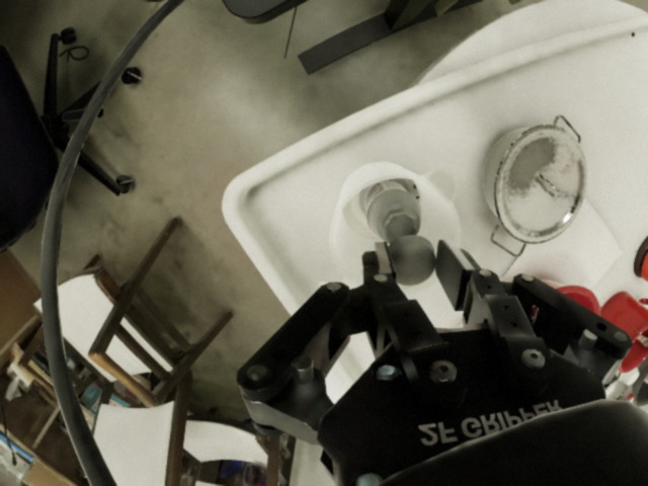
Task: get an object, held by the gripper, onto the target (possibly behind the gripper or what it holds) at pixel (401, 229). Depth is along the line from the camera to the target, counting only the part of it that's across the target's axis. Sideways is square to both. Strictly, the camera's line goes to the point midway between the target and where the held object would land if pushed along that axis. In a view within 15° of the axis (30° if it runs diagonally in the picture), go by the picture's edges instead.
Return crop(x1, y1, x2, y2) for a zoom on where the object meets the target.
crop(350, 210, 470, 330)
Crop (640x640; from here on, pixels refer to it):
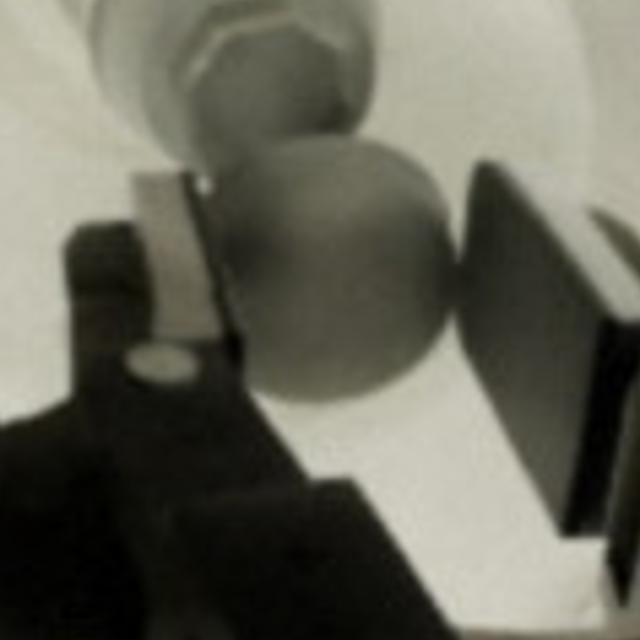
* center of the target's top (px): (272, 104)
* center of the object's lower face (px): (315, 256)
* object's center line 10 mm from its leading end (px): (333, 313)
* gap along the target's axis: 29.1 mm
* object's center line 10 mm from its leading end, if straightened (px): (336, 301)
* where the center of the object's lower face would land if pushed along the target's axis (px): (265, 145)
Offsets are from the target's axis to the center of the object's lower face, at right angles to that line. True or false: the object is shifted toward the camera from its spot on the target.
False
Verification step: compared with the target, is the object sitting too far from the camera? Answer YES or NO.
YES
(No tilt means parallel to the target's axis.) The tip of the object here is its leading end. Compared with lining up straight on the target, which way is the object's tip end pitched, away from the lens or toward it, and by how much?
Toward the lens, 7°
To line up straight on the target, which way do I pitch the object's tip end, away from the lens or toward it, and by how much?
Away from the lens, 7°
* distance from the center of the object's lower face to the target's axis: 5.4 mm
